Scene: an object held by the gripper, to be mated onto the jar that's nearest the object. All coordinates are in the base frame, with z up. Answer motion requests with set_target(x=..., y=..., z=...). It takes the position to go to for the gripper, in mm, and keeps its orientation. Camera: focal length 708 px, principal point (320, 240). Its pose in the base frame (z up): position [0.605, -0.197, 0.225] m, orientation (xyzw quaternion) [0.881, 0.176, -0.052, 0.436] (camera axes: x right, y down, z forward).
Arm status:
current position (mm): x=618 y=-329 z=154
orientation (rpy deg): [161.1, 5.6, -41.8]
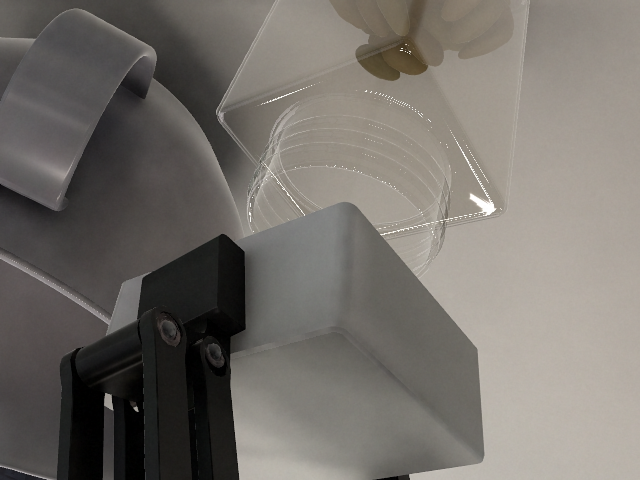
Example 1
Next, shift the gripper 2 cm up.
set_target(x=618, y=-329, z=174)

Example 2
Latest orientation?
[161.1, 5.6, -41.8]
